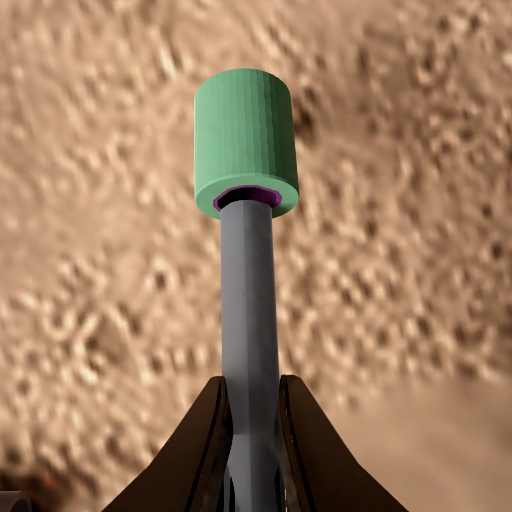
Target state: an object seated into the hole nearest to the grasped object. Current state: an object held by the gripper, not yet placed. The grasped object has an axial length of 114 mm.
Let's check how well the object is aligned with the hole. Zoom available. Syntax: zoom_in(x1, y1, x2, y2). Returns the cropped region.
zoom_in(140, 140, 370, 370)
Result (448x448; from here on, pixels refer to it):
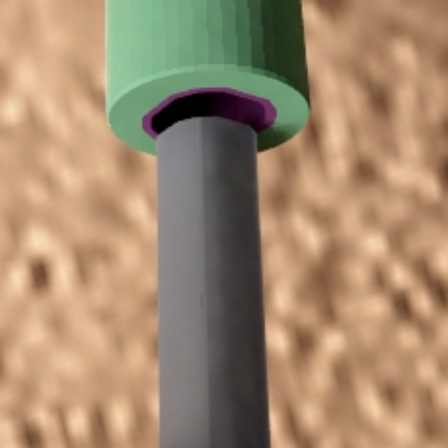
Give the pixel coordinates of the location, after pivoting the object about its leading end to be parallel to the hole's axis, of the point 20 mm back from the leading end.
[212, 294]
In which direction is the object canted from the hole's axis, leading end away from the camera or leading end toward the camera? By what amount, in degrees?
1° toward
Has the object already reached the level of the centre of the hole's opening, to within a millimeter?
yes
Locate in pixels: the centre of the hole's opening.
[209, 120]
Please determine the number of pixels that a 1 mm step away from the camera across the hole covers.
3.7
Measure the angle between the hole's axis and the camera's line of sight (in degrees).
64
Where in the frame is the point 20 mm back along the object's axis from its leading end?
[210, 294]
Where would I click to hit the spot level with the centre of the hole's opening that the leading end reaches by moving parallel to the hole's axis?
[205, 135]
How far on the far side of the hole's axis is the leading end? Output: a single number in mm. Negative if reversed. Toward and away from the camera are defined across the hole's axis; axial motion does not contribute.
4.0
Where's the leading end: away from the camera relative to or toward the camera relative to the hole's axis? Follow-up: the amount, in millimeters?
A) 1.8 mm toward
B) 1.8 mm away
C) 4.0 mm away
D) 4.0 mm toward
C
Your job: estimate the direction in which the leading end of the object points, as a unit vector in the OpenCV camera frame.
[-0.03, -0.95, 0.32]
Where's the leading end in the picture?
[206, 138]
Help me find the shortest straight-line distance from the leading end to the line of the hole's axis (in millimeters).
4.1
